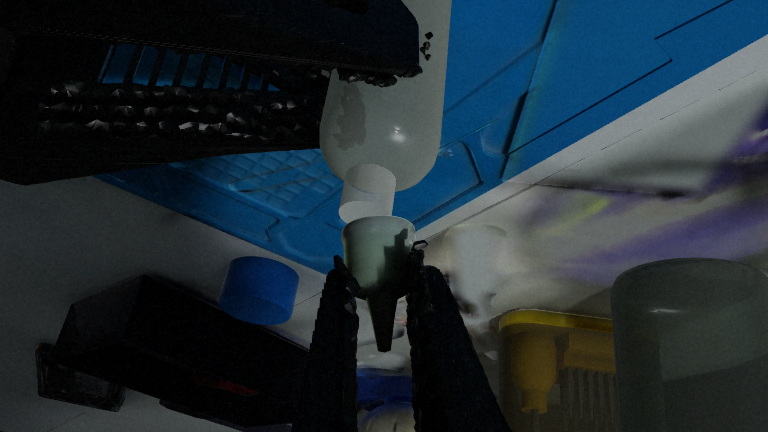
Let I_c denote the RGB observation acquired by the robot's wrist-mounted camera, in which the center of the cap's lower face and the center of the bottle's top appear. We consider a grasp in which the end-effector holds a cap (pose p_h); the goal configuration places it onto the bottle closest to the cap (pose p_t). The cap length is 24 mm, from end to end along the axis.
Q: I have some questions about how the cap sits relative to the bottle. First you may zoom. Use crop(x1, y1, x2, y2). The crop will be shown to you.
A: crop(250, 160, 520, 430)
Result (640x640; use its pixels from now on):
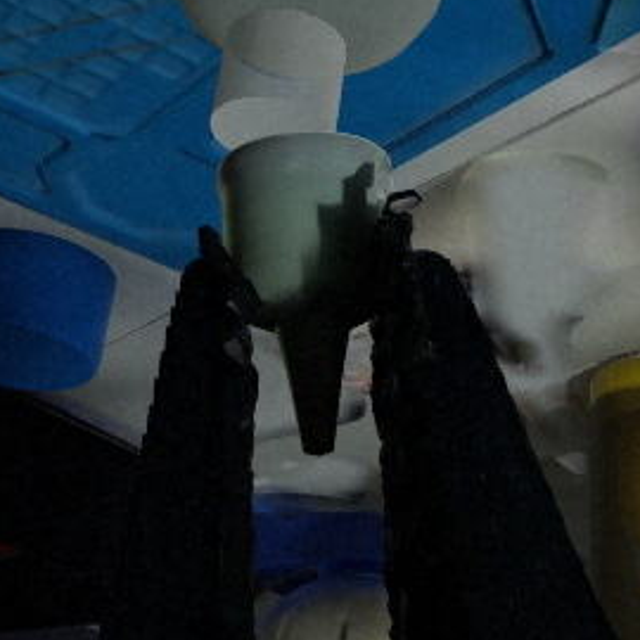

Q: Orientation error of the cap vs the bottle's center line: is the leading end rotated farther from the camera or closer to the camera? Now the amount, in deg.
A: 5° closer

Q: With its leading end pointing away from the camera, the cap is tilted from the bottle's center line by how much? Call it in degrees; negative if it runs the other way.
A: -5

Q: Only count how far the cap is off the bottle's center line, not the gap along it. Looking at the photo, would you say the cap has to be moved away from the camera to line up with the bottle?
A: Yes

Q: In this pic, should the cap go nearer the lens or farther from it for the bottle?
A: Farther

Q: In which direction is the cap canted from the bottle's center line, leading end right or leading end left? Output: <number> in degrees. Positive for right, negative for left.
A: -10
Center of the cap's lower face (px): (304, 170)
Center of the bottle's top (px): (272, 132)
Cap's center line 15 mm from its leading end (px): (313, 340)
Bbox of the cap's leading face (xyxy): [215, 130, 392, 206]
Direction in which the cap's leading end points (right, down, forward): [-0.06, -0.89, 0.45]
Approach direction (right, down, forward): [0.12, -0.84, 0.53]
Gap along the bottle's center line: 0.39 cm
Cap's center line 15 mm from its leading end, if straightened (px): (281, 333)
